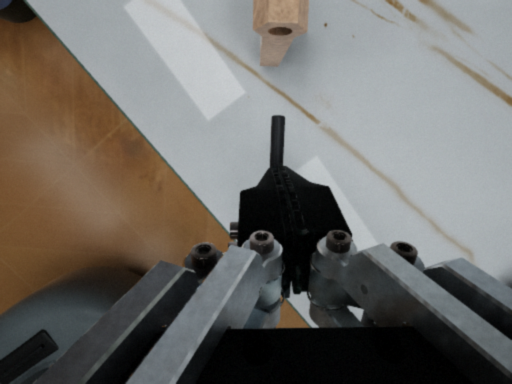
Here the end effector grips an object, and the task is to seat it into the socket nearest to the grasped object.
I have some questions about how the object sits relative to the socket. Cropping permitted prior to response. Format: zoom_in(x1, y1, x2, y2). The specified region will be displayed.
zoom_in(180, 10, 400, 230)
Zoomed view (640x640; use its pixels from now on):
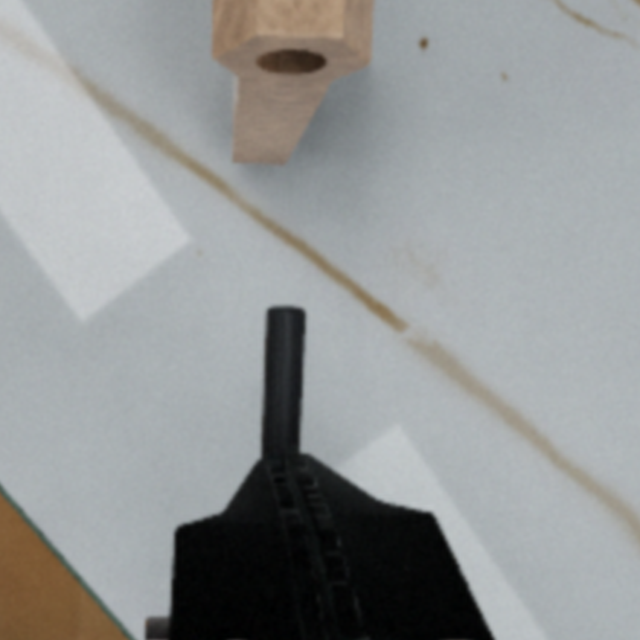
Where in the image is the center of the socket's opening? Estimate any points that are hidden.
(291, 62)
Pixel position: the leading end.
(286, 307)
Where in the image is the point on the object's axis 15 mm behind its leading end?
(281, 412)
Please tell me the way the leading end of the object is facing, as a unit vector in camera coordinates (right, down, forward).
[0.03, -0.98, -0.19]
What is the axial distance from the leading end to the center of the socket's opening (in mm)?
31.8 mm
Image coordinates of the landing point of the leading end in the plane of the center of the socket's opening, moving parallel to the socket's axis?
(295, 68)
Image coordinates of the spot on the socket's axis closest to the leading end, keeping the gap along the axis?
(282, 305)
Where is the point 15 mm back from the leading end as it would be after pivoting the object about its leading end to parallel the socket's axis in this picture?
(282, 412)
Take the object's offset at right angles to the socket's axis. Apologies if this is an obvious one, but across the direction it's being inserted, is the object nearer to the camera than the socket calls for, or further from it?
further
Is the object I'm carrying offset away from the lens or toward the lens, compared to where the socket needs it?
It's offset away from the lens.
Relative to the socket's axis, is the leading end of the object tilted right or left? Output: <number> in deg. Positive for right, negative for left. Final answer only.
0
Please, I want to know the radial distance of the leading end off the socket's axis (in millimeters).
2.4 mm
